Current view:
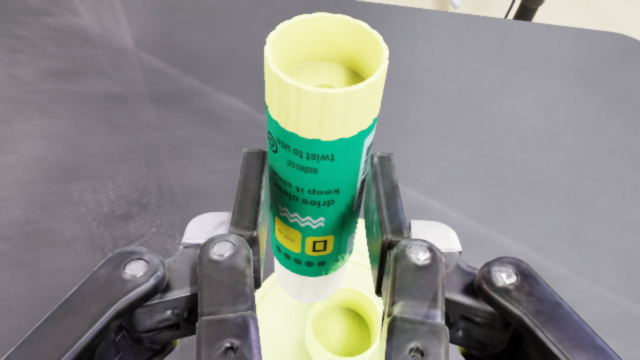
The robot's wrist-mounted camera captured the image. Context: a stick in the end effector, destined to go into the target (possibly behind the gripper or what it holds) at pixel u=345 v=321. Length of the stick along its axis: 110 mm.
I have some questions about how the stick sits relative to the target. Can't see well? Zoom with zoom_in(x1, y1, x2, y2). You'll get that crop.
zoom_in(180, 40, 500, 360)
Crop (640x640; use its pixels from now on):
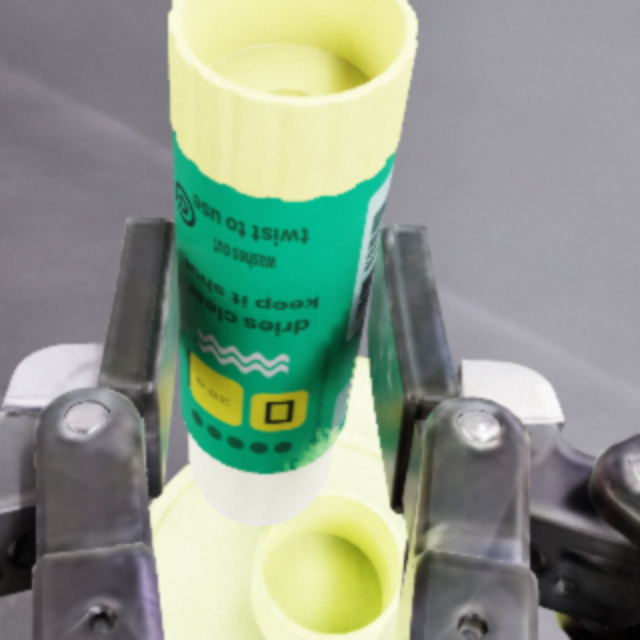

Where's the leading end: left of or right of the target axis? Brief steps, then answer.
Leading end at [259, 469], target at [331, 563]
Gap along the axis ≈ 11.2 mm
Pushed straight in, it lands at [257, 487]
Its miss has a component of 87.6 px left
Scale that way ≈ 4.98 px/mm
Offset = 87.6 / 4.98 = 17.6 mm
Final answer: left

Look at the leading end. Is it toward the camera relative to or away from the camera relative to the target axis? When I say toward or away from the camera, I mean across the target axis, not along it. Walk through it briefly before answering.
Leading end at [259, 469], target at [331, 563]
Gap along the axis ≈ 11.2 mm
Pushed straight in, it lands at [257, 487]
Its miss has a component of 59.0 px away from the camera
Scale that way ≈ 4.88 px/mm
Offset = 59.0 / 4.88 = 12.1 mm
Final answer: away

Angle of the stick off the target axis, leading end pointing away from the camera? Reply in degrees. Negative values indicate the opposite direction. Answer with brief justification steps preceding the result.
If it were straight, the stick would be seen about 19° from end-on
It's seen about 29° from end-on
Its tail end leans 29 - 19 = 10° away from the camera, so its leading end points toward the camera
Final answer: -10
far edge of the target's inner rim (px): [343, 496]
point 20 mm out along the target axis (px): [340, 535]
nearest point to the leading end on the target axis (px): [336, 548]
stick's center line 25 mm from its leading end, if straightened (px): [263, 422]
